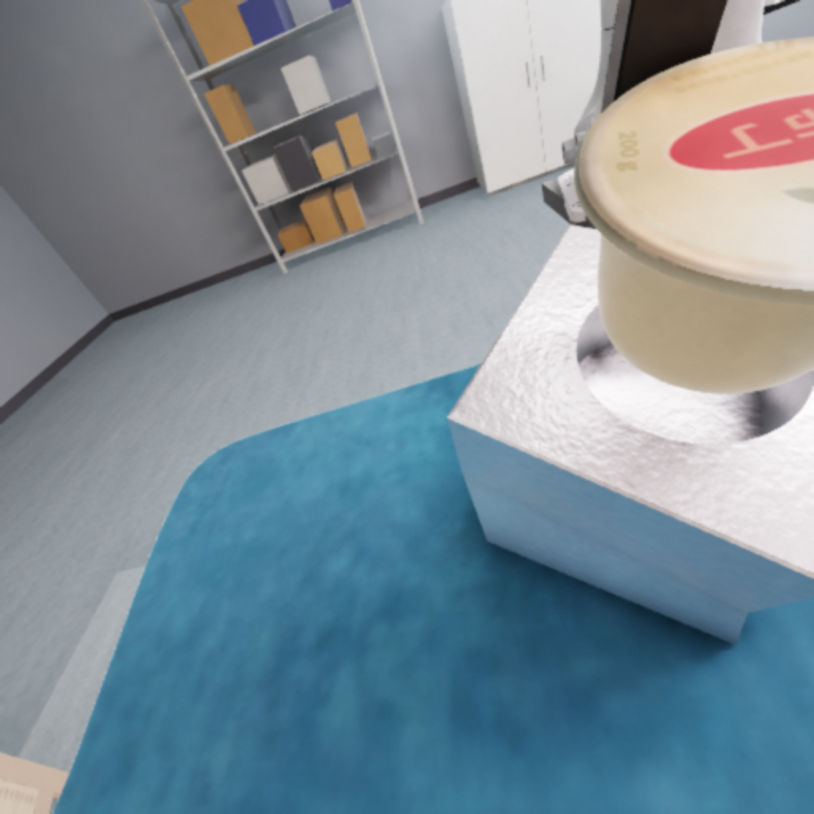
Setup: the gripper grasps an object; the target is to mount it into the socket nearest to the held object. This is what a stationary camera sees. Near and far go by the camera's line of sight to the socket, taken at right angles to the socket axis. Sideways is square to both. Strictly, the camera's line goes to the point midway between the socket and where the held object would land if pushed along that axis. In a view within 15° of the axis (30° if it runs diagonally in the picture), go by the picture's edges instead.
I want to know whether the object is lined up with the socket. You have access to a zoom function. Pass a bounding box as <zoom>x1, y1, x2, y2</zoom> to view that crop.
<zoom>324, 70, 814, 560</zoom>
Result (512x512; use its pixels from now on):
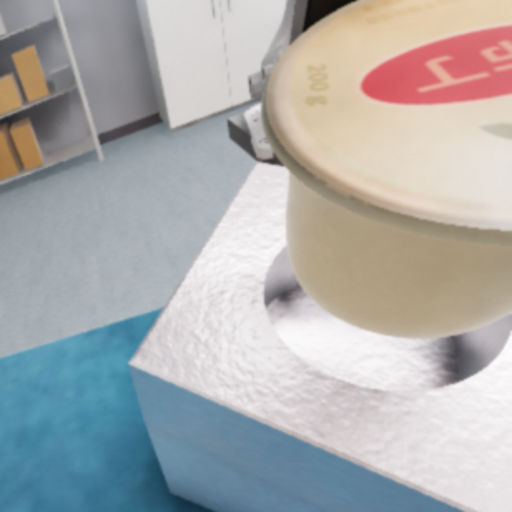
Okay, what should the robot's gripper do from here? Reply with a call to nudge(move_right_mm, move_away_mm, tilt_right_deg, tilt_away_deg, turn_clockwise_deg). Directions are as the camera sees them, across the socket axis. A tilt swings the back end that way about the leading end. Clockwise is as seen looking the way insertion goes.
nudge(0.3, -3.8, 1, 2, 0)
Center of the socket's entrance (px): (378, 294)
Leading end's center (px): (396, 258)
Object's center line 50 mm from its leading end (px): (493, 72)
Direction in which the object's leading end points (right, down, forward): [0.24, 0.49, 0.84]
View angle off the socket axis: 41°
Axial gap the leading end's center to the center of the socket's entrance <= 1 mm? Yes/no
No
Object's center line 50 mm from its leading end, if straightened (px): (498, 68)
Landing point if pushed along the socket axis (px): (382, 285)
